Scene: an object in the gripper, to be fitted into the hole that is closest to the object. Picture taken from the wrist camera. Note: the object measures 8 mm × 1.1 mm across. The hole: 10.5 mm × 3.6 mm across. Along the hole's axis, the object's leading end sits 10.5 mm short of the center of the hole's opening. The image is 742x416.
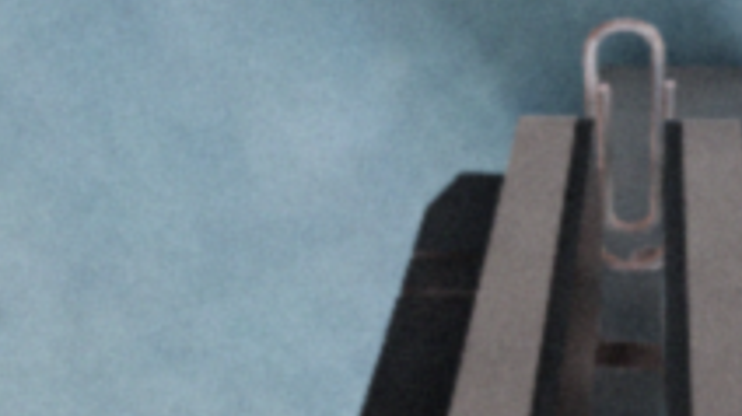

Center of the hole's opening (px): (635, 355)
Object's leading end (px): (633, 270)
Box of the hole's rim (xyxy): [584, 340, 687, 371]
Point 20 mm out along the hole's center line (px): (629, 196)
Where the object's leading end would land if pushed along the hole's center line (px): (636, 350)
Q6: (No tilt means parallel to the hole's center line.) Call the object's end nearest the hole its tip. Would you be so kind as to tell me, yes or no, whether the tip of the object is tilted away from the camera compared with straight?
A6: Yes
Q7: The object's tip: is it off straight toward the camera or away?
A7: Away, by 1.8°.
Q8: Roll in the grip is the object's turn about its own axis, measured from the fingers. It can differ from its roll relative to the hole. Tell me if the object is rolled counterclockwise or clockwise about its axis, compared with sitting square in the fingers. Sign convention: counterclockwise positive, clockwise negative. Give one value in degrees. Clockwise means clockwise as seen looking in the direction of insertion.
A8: 6.5
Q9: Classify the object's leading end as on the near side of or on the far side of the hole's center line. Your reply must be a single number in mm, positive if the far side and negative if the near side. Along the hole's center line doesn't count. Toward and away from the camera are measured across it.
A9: 0.7
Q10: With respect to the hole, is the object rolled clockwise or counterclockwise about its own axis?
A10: Counterclockwise
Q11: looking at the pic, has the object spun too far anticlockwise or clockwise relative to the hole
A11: anticlockwise
